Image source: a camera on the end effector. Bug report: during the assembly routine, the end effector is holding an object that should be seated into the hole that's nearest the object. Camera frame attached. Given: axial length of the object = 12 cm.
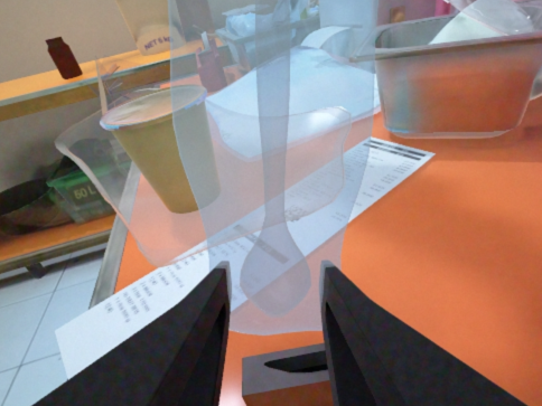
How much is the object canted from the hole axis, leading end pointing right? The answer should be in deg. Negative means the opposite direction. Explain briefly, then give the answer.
Leading end at [276, 329]
50 mm back along its center line: [274, 227]
If it were straight, that would be at [244, 232]
The difference has a component of 30.4 px right
At about 3.33 px/mm, that's 30.4 / 3.33 = 9.1 mm
Its top leans asin(9.1 / 50) = 10° that way, so its leading end points left
=> -10
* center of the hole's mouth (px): [319, 360]
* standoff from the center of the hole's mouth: 30.1 mm
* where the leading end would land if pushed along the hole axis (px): [288, 369]
